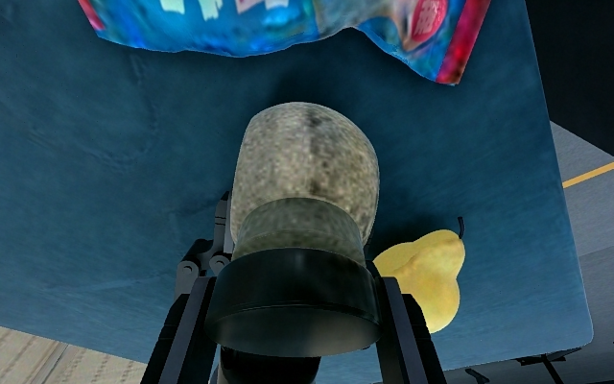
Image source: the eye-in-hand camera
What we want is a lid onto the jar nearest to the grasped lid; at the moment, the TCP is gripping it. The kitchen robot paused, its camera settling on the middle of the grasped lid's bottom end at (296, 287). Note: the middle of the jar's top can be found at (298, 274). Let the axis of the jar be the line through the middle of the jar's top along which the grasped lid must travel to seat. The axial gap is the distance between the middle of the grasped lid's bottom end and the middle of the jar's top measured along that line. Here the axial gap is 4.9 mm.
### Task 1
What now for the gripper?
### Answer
Tilt the lid's tail end 5 degrees towards the camera, pivoting on its leading end. Shift the lid 0.6 mm right and 1.6 mm towards the camera. Then push it straight on.
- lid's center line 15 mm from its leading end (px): (294, 329)
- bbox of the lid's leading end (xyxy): [217, 245, 374, 314]
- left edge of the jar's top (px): (230, 271)
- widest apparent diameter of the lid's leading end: 157 px
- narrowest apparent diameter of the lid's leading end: 68 px
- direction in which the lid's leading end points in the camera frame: [0.00, -0.71, 0.71]
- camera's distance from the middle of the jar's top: 10.5 cm
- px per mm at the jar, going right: 2.5
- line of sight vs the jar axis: 59 degrees
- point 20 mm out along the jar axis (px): (295, 326)
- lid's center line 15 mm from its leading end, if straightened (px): (294, 328)
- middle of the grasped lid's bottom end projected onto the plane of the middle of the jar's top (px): (296, 276)
